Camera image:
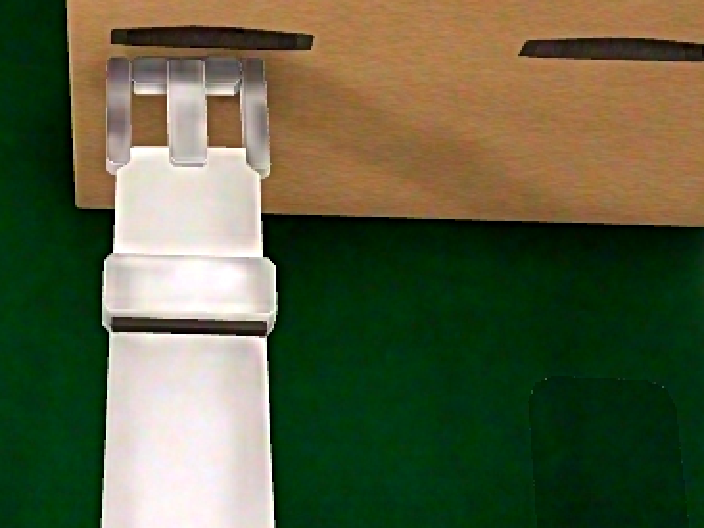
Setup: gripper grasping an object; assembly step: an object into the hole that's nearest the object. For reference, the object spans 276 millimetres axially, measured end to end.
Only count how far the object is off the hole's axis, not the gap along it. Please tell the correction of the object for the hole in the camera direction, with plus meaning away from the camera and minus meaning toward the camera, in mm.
-2 mm
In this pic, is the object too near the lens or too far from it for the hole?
Too far
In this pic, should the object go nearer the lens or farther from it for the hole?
Nearer
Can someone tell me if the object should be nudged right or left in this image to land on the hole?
It should be nudged right.
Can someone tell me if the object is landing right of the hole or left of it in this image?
It's landing left of it.
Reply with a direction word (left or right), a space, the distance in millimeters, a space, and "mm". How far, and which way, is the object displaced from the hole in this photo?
left 3 mm
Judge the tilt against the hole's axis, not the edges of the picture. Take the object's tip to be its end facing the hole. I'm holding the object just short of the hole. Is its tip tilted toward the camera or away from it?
Away from the camera.
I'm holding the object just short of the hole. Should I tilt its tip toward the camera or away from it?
Toward the camera.
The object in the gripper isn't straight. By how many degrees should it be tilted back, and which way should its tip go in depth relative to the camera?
10°, tip toward the camera
